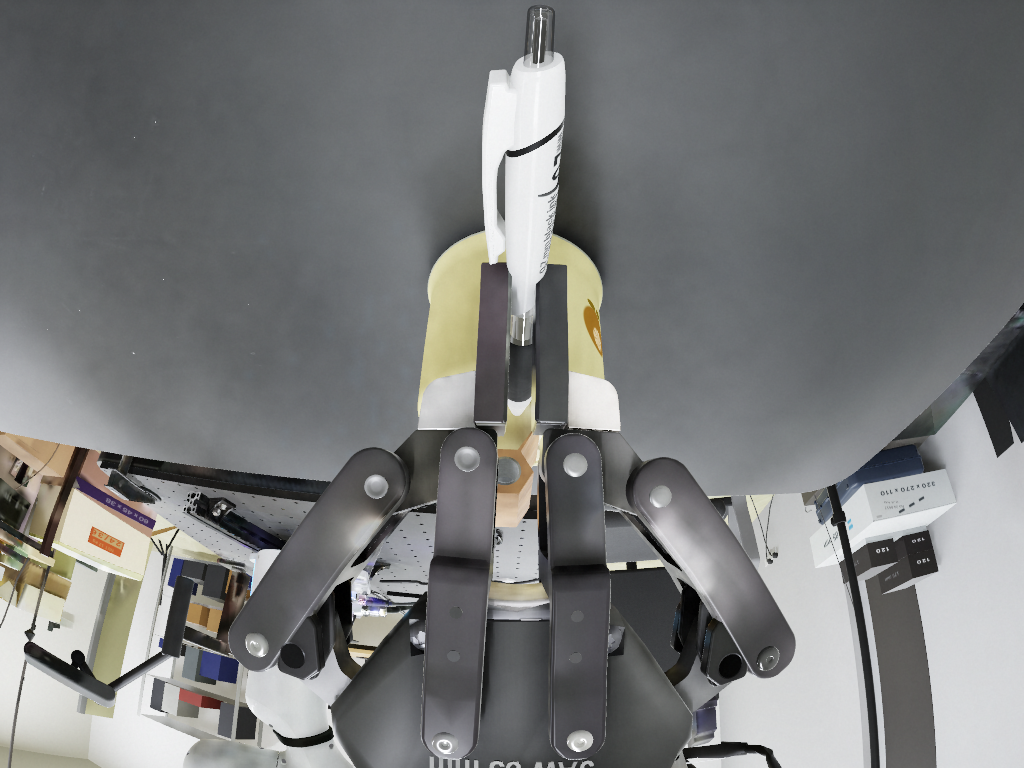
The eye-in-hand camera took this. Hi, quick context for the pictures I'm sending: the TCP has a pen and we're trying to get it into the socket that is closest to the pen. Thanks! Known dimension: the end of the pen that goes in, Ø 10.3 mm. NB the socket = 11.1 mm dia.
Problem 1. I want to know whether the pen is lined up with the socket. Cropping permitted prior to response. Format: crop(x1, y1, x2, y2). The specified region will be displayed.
crop(400, 330, 610, 540)
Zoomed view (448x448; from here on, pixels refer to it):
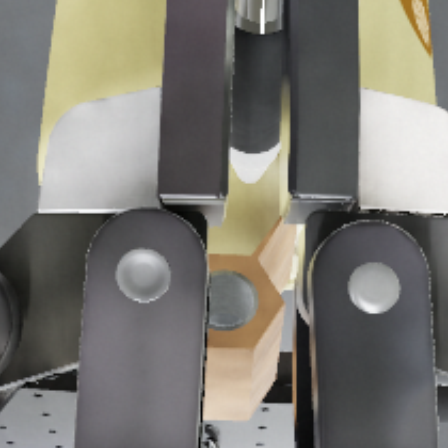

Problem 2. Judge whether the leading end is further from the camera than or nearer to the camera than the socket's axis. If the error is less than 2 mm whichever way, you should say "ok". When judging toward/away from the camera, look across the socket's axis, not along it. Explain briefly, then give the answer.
Leading end at [249, 172], socket at [224, 300]
Gap along the axis ≈ 29.6 mm
Pushed straight in, it lands at [245, 255]
Its miss has a component of 45.5 px further from the camera
Scale that way ≈ 4.65 px/mm
Offset = 45.5 / 4.65 = 9.8 mm
Final answer: further

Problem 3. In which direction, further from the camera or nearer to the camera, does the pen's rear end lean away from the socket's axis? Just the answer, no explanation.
nearer

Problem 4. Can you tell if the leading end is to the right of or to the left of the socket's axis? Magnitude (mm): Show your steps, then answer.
Leading end at [249, 172], socket at [224, 300]
Gap along the axis ≈ 29.6 mm
Pushed straight in, it lands at [245, 255]
Its miss has a component of 19.4 px to the right
Scale that way ≈ 5.24 px/mm
Offset = 19.4 / 5.24 = 3.7 mm
Final answer: right, 3.7 mm

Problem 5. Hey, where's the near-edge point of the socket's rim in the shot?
[223, 326]

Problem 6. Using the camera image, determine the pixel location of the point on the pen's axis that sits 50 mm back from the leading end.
[259, 13]

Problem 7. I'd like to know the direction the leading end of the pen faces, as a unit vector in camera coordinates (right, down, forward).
[-0.02, 0.46, 0.89]

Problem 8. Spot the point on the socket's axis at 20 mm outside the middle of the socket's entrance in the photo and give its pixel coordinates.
[225, 249]

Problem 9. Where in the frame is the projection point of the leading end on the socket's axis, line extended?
[225, 222]
